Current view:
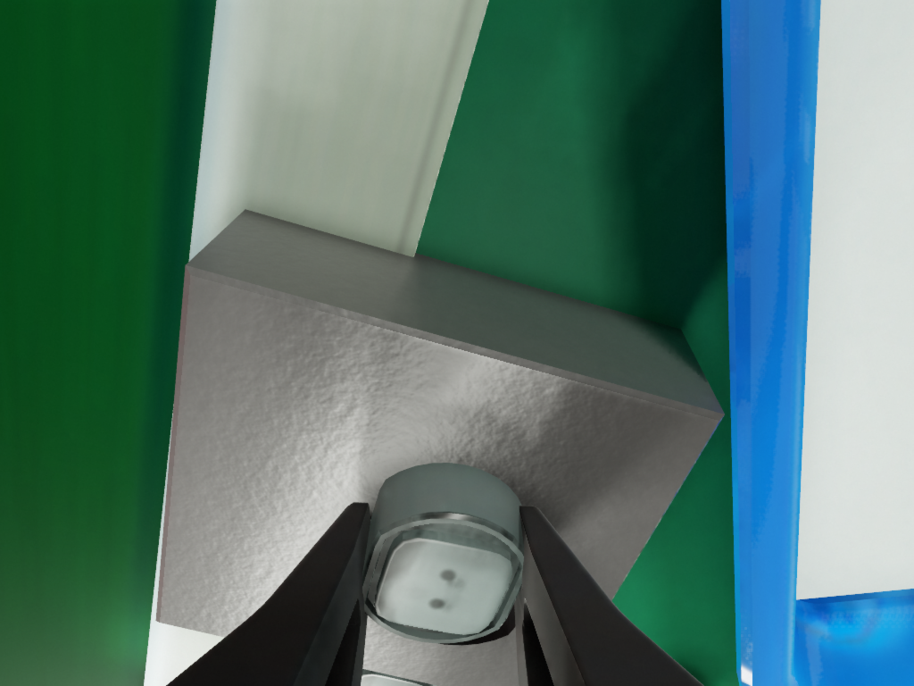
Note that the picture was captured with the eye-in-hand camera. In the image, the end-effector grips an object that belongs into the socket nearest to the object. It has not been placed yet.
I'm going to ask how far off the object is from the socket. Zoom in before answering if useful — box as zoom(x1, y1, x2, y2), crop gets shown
zoom(210, 256, 640, 686)
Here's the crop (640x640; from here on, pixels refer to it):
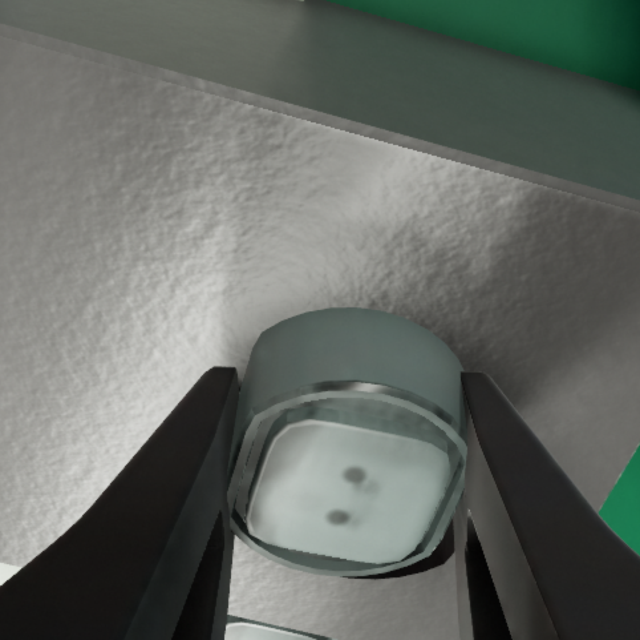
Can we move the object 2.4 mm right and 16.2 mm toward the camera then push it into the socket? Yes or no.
No. That move goes the wrong way. Tilt the object's tail end 4 deg left, pivoting on its leading end. Move the object 2.4 mm right and 16.2 mm away from the camera. Then push it straight in.
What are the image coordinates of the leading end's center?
x=347, y=398
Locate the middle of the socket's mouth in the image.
x=359, y=492
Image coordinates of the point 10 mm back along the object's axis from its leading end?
x=346, y=467
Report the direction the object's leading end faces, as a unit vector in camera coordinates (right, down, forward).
[-0.01, -0.48, 0.88]
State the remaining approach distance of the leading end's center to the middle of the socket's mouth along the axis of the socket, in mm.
0.7 mm
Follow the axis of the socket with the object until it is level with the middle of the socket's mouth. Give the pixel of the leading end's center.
x=347, y=393
